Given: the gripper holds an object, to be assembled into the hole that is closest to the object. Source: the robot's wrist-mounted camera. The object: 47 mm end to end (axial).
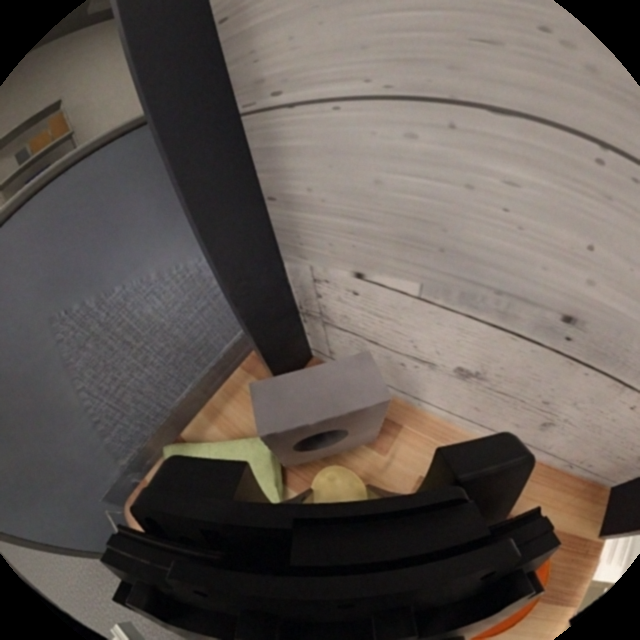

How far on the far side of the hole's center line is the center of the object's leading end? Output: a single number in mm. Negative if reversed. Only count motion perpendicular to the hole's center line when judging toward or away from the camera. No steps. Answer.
-2.9
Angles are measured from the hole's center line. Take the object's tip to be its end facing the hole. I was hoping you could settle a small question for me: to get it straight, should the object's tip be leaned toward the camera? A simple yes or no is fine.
No
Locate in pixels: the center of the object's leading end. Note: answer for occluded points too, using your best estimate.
(328, 466)
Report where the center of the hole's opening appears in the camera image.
(321, 441)
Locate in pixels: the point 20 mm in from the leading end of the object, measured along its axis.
(338, 497)
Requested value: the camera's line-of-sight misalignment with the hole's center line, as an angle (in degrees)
73 deg
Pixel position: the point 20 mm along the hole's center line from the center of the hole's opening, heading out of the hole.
(330, 471)
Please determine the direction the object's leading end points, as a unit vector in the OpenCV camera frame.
[-0.29, -0.77, 0.57]
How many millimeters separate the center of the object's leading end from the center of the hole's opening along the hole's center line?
17.5 mm
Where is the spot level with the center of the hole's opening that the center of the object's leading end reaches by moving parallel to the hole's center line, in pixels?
(320, 440)
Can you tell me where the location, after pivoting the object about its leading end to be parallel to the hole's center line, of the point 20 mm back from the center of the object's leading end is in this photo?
(338, 497)
